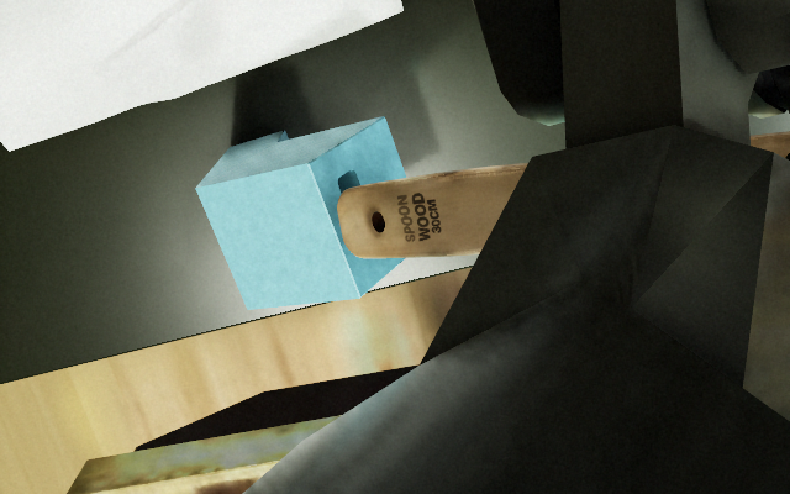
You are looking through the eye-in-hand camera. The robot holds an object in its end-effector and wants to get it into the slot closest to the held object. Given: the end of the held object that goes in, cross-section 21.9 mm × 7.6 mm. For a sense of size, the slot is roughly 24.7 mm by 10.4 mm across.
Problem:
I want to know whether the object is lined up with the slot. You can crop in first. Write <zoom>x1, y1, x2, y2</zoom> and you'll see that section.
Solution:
<zoom>210, 0, 610, 400</zoom>
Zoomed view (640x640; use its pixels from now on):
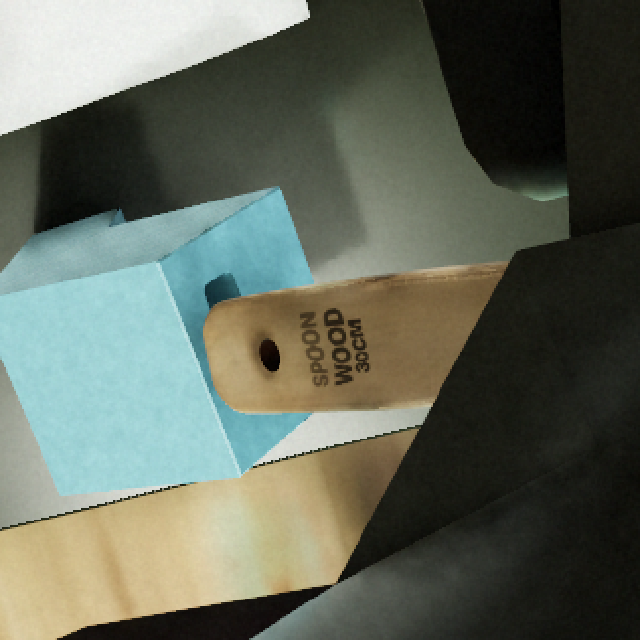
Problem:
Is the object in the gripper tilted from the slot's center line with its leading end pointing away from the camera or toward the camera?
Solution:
away
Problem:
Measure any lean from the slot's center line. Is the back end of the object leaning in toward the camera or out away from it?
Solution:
toward
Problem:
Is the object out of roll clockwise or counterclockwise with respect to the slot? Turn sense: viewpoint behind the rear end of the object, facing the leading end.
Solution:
clockwise
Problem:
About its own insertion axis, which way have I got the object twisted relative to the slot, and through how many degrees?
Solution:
Clockwise, through 14 degrees.
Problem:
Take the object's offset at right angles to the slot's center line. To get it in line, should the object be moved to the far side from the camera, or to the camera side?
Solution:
To the far side from the camera, 9 mm.
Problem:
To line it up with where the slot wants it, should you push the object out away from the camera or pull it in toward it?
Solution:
Push out
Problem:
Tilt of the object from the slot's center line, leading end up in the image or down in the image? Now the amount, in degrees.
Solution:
up, 2°
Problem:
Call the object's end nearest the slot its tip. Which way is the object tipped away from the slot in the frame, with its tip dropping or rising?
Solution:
rising
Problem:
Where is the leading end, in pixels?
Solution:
(220,357)
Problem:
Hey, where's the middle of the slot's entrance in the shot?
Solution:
(238,335)
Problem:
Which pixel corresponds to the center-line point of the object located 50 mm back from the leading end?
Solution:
(387,340)
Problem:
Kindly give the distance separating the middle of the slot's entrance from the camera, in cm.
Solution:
29.6 cm
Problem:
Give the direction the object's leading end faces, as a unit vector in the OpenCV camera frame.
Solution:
[-0.59, 0.03, 0.81]
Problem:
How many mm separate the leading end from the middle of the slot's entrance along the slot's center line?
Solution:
2 mm
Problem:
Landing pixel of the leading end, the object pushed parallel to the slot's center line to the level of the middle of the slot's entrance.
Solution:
(211,358)
